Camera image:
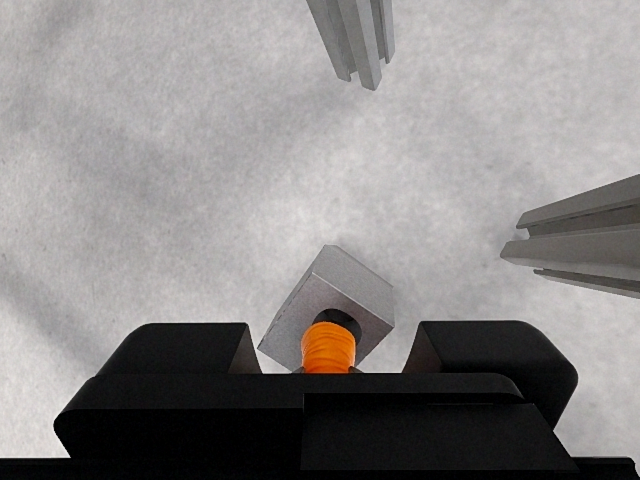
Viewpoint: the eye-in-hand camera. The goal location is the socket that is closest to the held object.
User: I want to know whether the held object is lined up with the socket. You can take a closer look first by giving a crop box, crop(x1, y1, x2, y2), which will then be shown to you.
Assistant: crop(290, 260, 420, 390)
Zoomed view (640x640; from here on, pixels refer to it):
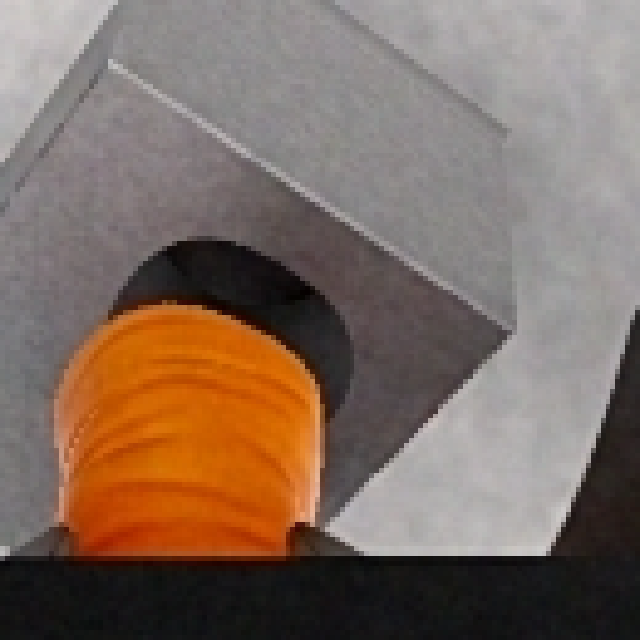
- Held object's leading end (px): (182, 401)
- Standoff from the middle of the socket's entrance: 14.9 mm
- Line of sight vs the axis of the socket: 38°
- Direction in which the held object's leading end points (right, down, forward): [0.03, -0.44, 0.90]
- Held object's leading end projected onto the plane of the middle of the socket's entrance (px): (201, 324)
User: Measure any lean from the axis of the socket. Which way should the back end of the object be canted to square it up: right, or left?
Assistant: It should be canted left.
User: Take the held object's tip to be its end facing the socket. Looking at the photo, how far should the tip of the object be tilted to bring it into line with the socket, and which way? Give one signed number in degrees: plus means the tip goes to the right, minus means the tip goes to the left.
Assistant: 10°
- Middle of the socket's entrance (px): (220, 352)
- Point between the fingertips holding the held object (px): (170, 559)
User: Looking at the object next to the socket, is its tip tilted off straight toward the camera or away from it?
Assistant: Its tip is tilted off toward the camera.
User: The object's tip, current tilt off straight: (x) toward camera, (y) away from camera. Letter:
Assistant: x
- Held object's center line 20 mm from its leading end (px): (181, 541)
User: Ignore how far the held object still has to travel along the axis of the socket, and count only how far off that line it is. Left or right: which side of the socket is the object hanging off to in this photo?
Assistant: left
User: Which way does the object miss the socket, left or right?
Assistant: left
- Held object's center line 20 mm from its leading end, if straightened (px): (150, 524)
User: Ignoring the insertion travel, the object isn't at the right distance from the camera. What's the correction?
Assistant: Move it farther from the camera.
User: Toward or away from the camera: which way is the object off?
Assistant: Toward the camera
